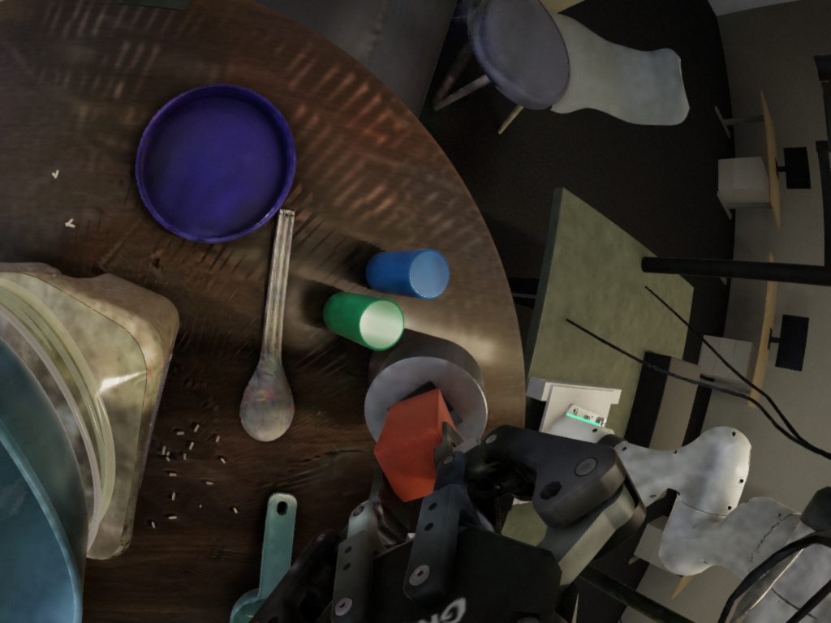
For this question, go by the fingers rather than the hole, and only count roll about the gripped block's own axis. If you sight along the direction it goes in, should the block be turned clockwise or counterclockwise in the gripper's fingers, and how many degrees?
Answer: Counterclockwise, 14 degrees

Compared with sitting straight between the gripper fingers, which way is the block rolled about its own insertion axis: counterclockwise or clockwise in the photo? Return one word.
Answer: clockwise

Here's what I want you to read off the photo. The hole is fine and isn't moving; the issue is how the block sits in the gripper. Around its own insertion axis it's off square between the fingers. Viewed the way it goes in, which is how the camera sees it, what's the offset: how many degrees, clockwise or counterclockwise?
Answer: 14 degrees clockwise

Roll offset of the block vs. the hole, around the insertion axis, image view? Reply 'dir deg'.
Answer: cw 15

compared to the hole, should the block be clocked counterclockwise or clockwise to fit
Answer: counterclockwise

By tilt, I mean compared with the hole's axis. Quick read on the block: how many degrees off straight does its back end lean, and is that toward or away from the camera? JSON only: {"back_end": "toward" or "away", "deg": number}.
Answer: {"back_end": "toward", "deg": 6}
